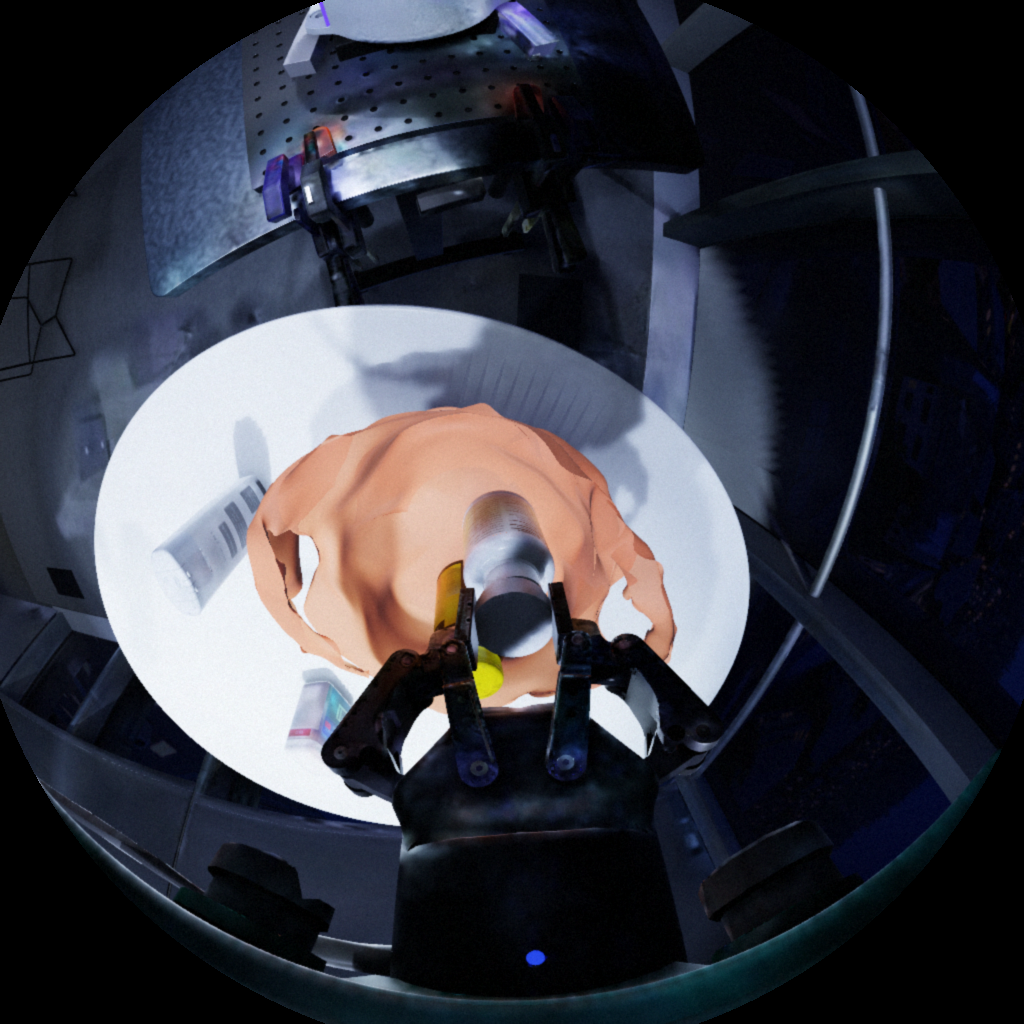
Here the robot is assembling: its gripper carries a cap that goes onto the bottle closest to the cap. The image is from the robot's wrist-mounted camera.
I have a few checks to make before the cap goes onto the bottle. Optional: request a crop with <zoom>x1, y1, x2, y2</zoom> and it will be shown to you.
<zoom>450, 530, 580, 660</zoom>
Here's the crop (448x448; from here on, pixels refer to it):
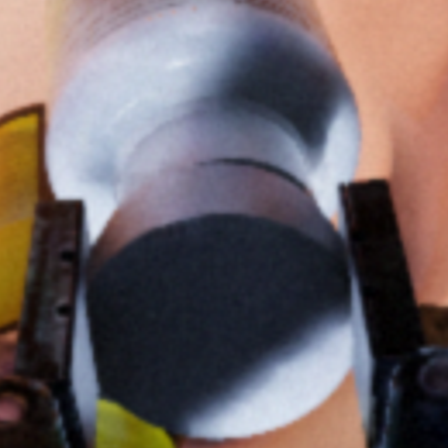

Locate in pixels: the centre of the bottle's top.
(223, 239)

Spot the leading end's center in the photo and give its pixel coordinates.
(217, 269)

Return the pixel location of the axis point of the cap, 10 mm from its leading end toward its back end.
(219, 307)

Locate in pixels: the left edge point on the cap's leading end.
(97, 286)

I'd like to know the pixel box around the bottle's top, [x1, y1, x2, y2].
[123, 158, 322, 312]

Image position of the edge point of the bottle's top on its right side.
(322, 219)

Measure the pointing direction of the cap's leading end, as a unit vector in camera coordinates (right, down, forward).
[-0.03, -0.33, 0.95]

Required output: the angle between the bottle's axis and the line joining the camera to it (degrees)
40

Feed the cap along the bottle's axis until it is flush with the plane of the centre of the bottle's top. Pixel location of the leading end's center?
(206, 212)

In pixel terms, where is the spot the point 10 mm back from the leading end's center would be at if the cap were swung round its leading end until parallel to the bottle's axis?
(226, 313)

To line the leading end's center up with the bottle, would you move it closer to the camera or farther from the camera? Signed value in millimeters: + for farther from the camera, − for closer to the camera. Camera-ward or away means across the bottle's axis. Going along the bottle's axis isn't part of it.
6.1

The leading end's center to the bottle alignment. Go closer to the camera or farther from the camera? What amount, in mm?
6.1 mm farther

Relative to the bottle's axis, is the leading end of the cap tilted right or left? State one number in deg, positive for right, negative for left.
4

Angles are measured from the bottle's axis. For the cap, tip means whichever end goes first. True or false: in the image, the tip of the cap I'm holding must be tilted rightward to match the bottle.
False

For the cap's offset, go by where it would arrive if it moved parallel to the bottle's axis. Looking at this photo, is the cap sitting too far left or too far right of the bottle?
It's sitting too far left.

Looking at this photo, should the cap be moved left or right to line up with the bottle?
It should be moved right.

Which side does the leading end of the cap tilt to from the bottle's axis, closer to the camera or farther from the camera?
farther

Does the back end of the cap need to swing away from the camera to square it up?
Yes
